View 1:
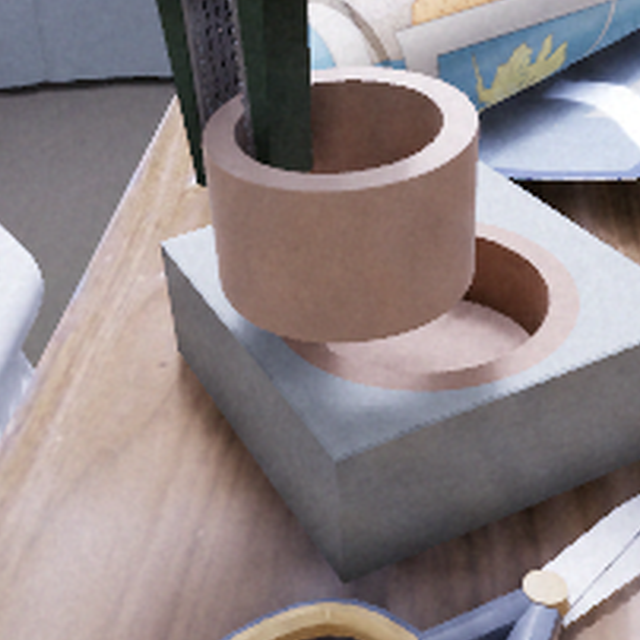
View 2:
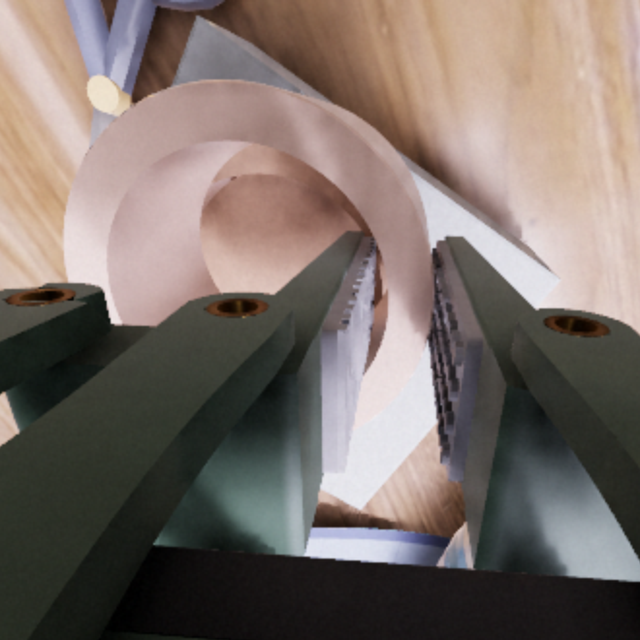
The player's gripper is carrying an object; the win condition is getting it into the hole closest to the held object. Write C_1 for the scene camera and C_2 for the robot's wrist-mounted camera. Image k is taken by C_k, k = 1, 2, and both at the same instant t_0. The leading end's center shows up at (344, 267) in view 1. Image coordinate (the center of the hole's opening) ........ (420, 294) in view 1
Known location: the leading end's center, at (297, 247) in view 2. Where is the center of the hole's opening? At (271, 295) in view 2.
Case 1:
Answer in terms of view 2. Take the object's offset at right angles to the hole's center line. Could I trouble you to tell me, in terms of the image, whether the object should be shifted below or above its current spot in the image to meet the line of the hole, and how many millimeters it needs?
Below, 21.7 mm
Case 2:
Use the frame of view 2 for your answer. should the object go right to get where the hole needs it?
no
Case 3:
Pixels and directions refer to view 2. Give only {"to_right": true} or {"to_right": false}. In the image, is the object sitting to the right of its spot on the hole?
{"to_right": true}
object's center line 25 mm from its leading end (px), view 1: (341, 198)
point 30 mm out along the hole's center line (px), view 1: (420, 216)
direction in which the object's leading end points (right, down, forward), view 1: [0.13, 0.81, 0.58]
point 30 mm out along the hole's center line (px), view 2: (245, 325)
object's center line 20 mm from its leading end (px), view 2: (281, 264)
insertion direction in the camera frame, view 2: [0.07, -0.48, 0.88]
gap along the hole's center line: 19.6 mm
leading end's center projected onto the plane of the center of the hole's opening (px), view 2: (309, 234)
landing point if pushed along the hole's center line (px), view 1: (346, 318)
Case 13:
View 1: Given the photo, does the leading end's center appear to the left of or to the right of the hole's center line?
left
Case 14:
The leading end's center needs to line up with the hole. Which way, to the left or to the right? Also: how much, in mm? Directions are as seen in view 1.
23.8 mm right
